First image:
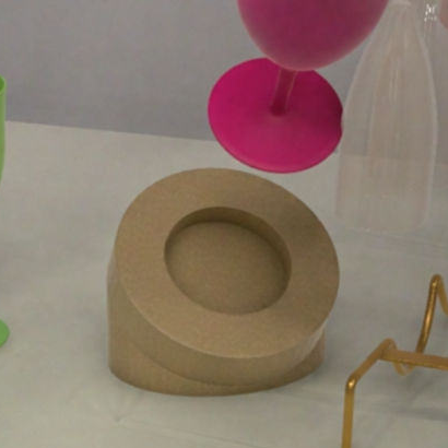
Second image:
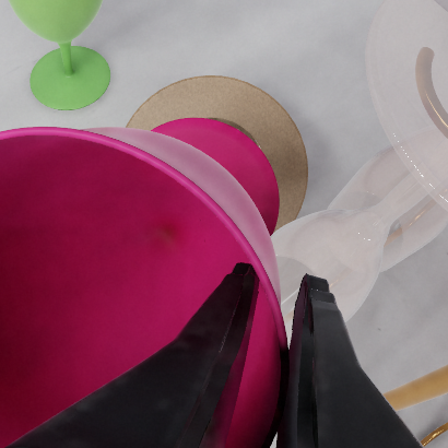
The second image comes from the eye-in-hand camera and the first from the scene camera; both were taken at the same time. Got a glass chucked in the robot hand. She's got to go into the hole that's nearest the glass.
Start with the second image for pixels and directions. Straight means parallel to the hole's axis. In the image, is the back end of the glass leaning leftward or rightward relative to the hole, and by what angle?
Leftward, 6°

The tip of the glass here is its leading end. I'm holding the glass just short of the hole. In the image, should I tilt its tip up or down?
Down

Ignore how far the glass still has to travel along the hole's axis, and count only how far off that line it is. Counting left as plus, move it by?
-2 mm

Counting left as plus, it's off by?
2 mm
